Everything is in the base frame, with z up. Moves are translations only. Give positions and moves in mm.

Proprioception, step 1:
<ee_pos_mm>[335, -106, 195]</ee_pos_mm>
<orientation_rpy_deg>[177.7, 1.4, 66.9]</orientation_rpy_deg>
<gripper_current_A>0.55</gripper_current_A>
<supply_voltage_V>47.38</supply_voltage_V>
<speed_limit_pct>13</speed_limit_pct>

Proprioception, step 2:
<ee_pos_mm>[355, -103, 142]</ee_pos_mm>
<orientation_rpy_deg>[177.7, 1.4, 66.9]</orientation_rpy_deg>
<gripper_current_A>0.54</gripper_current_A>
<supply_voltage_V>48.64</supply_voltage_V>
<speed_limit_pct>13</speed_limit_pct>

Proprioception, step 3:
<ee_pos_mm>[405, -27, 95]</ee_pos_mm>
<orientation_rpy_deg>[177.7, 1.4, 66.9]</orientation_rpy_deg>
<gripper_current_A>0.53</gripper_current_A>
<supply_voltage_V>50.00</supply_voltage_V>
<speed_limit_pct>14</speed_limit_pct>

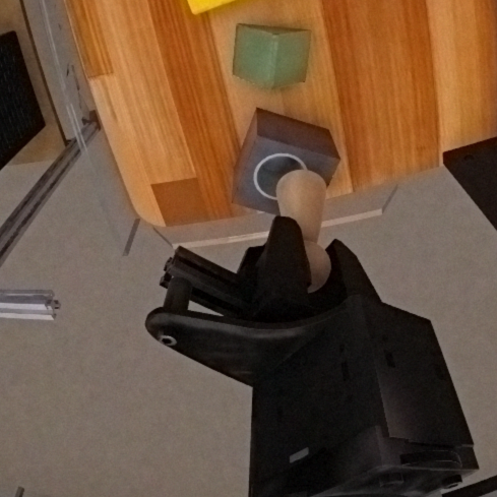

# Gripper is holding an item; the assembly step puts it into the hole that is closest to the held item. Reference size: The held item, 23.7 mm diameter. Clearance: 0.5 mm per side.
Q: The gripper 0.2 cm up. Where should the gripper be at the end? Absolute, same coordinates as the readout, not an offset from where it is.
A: [405, -27, 97]
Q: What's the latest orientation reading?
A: [177.7, 1.4, 66.9]
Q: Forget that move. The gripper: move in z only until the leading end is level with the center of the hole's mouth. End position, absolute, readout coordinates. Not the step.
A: [405, -27, 77]
